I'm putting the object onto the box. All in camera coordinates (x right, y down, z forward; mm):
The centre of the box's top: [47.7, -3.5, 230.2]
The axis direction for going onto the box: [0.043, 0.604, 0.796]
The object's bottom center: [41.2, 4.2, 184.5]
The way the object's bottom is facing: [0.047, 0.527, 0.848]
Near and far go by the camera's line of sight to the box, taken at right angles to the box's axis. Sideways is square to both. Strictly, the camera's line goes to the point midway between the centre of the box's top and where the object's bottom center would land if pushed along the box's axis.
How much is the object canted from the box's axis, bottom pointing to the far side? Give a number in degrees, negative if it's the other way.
5
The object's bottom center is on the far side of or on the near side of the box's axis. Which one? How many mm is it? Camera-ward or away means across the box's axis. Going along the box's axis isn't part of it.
Near side, 33.8 mm
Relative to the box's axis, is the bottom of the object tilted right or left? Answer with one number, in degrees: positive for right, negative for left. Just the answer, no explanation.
-1
